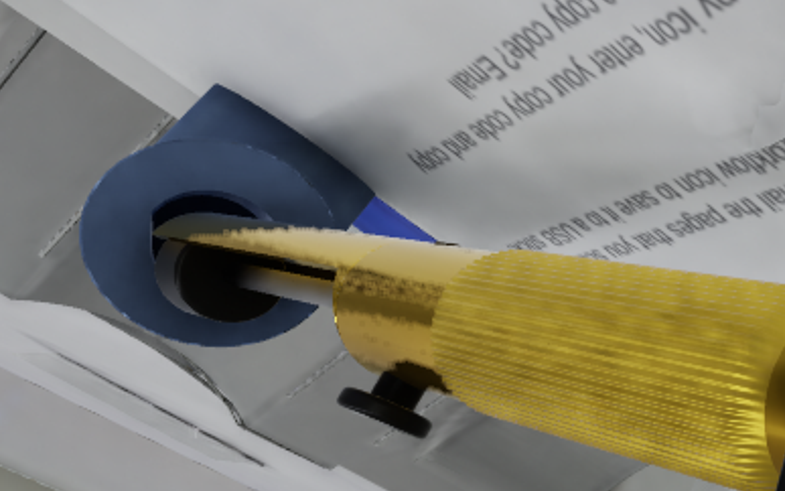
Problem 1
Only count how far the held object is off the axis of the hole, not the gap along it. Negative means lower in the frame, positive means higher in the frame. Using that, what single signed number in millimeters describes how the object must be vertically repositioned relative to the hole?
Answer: +3 mm
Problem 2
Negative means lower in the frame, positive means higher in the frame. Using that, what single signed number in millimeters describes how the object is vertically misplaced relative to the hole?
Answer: -3 mm
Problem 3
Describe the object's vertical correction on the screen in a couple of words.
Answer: Move it up
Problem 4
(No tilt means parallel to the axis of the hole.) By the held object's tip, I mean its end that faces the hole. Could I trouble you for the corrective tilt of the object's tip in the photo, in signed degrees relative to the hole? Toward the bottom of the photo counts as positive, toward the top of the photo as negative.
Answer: +3.8°
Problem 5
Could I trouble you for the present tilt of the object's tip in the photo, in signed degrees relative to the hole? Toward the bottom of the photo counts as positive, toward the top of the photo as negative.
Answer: -3.8°
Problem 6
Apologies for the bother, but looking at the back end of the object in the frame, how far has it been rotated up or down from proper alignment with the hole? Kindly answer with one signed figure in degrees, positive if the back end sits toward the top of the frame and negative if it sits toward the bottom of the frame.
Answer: -3.8°
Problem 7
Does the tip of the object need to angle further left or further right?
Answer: Further right
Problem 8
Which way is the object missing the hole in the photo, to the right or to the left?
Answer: It's missing it to the left.
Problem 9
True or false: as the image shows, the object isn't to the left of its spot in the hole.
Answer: False
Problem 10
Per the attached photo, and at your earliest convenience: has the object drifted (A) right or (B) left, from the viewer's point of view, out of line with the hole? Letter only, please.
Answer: B
